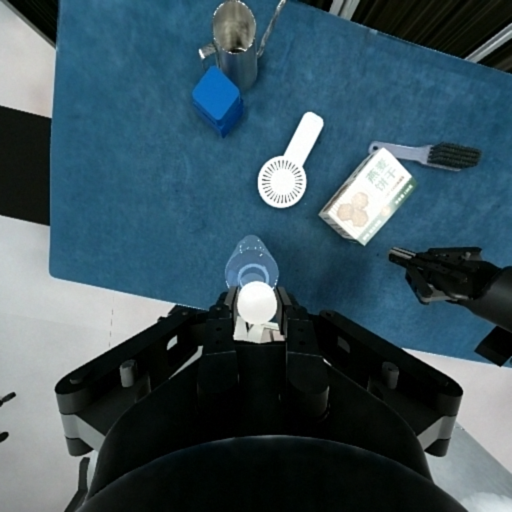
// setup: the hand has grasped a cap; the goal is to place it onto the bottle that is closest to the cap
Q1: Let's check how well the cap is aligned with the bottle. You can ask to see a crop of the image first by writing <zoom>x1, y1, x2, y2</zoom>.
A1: <zoom>210, 240, 310, 340</zoom>
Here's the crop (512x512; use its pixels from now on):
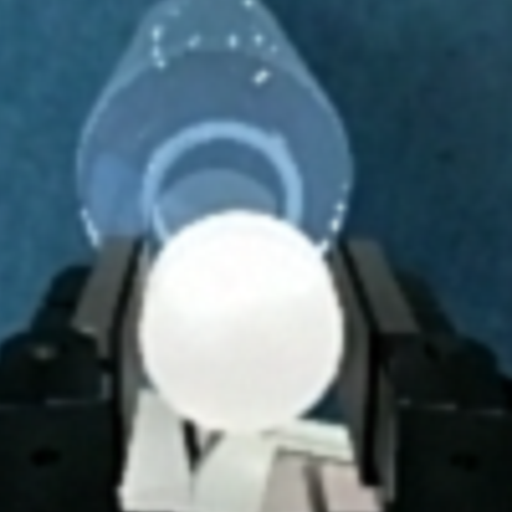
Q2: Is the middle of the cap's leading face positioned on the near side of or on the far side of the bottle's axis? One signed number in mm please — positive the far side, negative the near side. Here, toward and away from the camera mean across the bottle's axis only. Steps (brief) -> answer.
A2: Leading end at (239, 306), bottle at (222, 202)
Gap along the axis ≈ 27.4 mm
Pushed straight on, it lands at (234, 246)
Its miss has a component of 44.9 px to the far side
Scale that way ≈ 4.9 px/mm
Offset = 44.9 / 4.9 = 9.2 mm
Final answer: 9.2
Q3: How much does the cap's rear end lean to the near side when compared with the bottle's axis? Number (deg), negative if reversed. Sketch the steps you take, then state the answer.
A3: Leading end at (239, 306)
10 mm back along its center line: (241, 327)
If it were straight, that would be at (241, 333)
The difference has a component of 6.1 px to the near side
At about 5.98 px/mm, that's 6.1 / 5.98 = 1.0 mm
Its rear end leans asin(1.0 / 10) = 6° that way, so its leading end points to the far side
Final answer: 6
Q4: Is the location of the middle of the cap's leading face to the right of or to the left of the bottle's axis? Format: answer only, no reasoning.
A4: Right
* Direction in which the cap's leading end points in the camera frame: [-0.02, -0.09, 1.00]
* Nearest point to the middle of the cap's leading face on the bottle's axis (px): (225, 254)
